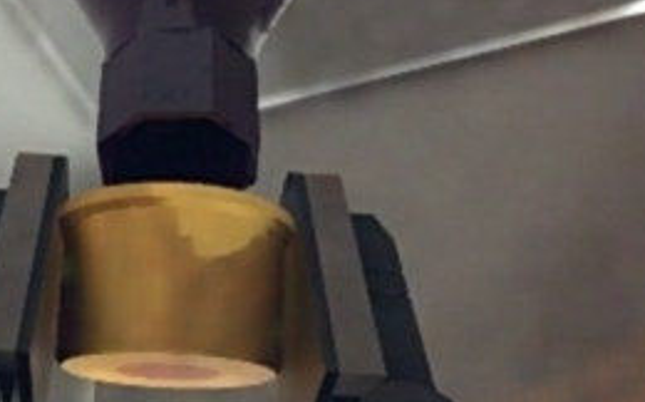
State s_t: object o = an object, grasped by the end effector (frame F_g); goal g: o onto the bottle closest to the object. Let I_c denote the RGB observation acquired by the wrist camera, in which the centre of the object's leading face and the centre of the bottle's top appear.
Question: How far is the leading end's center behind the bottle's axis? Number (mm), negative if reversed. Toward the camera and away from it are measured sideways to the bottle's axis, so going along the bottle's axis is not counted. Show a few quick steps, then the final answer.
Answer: Leading end at (174, 228), bottle at (178, 164)
Gap along the axis ≈ 15.5 mm
Pushed straight on, it lands at (175, 139)
Its miss has a component of 24.9 px toward the viewer
Scale that way ≈ 4.18 px/mm
Offset = 24.9 / 4.18 = 6.0 mm
Answer: -6.0
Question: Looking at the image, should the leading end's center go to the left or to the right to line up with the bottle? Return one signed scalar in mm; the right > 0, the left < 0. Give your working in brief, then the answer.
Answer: Leading end at (174, 228), bottle at (178, 164)
Gap along the axis ≈ 15.5 mm
Pushed straight on, it lands at (175, 139)
Its miss has a component of 3.1 px to the left
Scale that way ≈ 6.67 px/mm
Offset = 3.1 / 6.67 = 0.5 mm
Answer: 0.5
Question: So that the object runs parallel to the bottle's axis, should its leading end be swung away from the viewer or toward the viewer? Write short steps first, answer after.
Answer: If it were straight, the object would be seen about 57° from end-on
It's seen about 71° from end-on
Its tail end leans 71 - 57 = 14° away from the viewer, so its leading end points toward the viewer
Answer: Away
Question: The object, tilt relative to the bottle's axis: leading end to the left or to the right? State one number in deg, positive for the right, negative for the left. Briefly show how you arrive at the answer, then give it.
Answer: Leading end at (174, 228)
10 mm back along its center line: (171, 298)
If it were straight, that would be at (173, 292)
The difference has a component of 1.8 px to the left
At about 7.51 px/mm, that's 1.8 / 7.51 = 0.2 mm
Its tail end leans asin(0.2 / 10) = 1° that way, so its leading end points to the right
Answer: 1
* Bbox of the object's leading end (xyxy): [55, 183, 295, 262]
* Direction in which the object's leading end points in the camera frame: [0.05, -0.97, 0.25]
